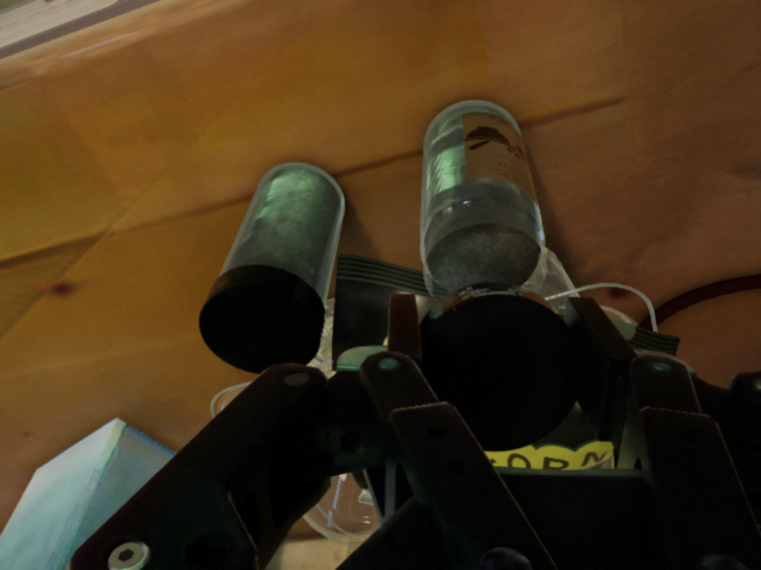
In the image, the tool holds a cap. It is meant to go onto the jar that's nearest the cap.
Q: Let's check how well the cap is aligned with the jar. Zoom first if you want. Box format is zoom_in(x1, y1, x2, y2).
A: zoom_in(290, 90, 630, 430)
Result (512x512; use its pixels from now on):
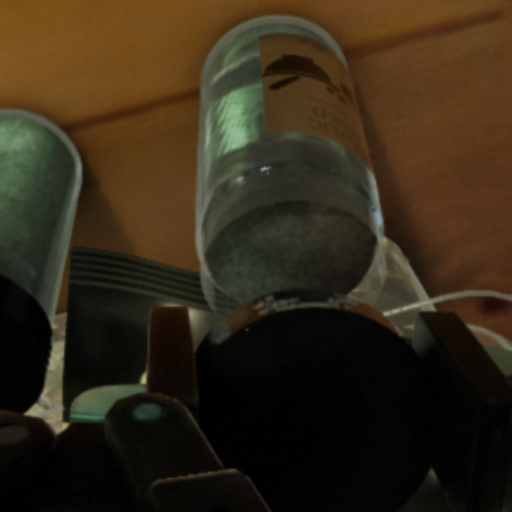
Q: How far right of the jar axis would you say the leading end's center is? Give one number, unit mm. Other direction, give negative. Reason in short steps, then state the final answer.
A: Leading end at [301, 403], jar at [289, 252]
Gap along the axis ≈ 43.9 mm
Pushed straight on, it lands at [288, 258]
Its miss has a component of 2.2 px left
Scale that way ≈ 4.58 px/mm
Offset = 2.2 / 4.58 = 0.5 mm
=> -0.5
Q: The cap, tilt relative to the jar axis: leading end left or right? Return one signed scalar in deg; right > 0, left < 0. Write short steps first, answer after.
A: Leading end at [301, 403]
10 mm back along its center line: [308, 424]
If it were straight, that would be at [305, 444]
The difference has a component of 5.0 px right
At about 5.75 px/mm, that's 5.0 / 5.75 = 0.9 mm
Its tail end leans asin(0.9 / 10) = 5° that way, so its leading end points left
=> -5
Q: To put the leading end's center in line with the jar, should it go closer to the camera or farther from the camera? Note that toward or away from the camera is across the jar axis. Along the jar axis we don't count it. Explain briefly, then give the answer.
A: Leading end at [301, 403], jar at [289, 252]
Gap along the axis ≈ 43.9 mm
Pushed straight on, it lands at [288, 258]
Its miss has a component of 5.5 px farther from the camera
Scale that way ≈ 3.55 px/mm
Offset = 5.5 / 3.55 = 1.5 mm
=> closer
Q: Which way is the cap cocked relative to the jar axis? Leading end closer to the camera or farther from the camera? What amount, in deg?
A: farther, 24 deg
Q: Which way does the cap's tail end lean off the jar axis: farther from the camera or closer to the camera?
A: closer
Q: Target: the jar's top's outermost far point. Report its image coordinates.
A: [295, 314]
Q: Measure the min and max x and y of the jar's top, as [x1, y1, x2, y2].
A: [207, 182, 374, 314]
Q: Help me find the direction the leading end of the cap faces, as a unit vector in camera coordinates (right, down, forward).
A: [0.05, -0.27, 0.96]
